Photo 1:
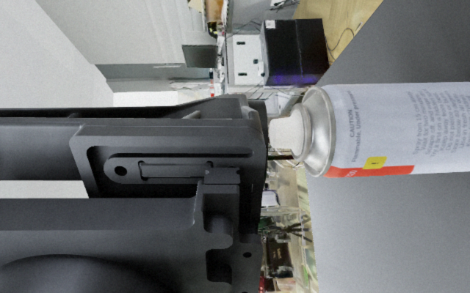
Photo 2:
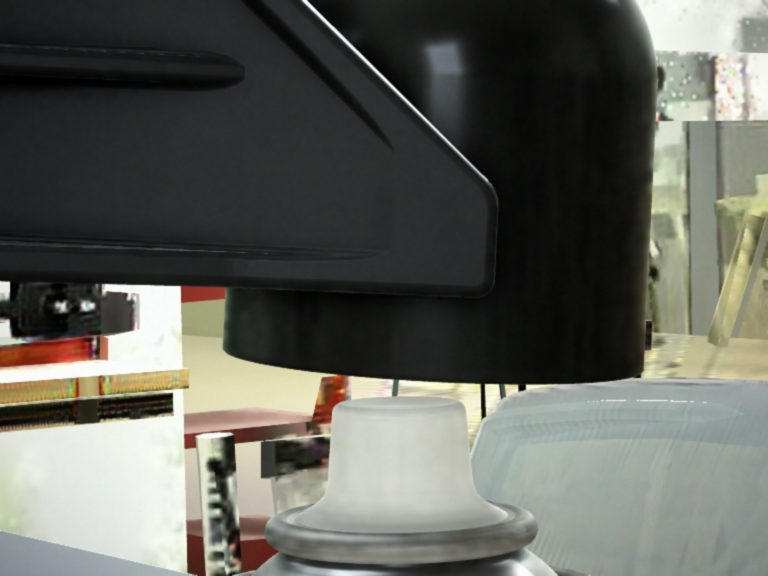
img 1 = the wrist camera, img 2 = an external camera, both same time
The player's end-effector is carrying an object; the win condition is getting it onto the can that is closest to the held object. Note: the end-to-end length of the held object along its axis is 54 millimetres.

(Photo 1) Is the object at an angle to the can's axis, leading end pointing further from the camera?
no

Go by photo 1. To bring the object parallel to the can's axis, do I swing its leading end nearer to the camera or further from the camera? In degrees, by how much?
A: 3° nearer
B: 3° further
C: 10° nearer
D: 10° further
B

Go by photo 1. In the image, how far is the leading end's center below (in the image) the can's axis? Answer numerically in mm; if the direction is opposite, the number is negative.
+6

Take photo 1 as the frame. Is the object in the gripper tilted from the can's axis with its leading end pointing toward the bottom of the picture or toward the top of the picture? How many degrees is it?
3° down

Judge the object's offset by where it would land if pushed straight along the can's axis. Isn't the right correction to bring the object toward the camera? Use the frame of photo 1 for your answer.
Yes

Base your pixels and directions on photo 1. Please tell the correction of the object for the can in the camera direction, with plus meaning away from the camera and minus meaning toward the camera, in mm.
-8 mm
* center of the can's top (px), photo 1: (271, 133)
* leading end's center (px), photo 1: (261, 145)
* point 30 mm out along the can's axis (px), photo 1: (217, 135)
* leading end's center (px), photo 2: (432, 359)
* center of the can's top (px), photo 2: (397, 401)
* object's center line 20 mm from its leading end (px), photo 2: (440, 198)
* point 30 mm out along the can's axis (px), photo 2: (393, 152)
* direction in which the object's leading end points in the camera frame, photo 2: [-0.05, 1.00, 0.07]
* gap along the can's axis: 4 mm
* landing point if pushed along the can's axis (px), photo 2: (433, 394)
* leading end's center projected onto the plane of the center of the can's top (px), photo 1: (269, 144)
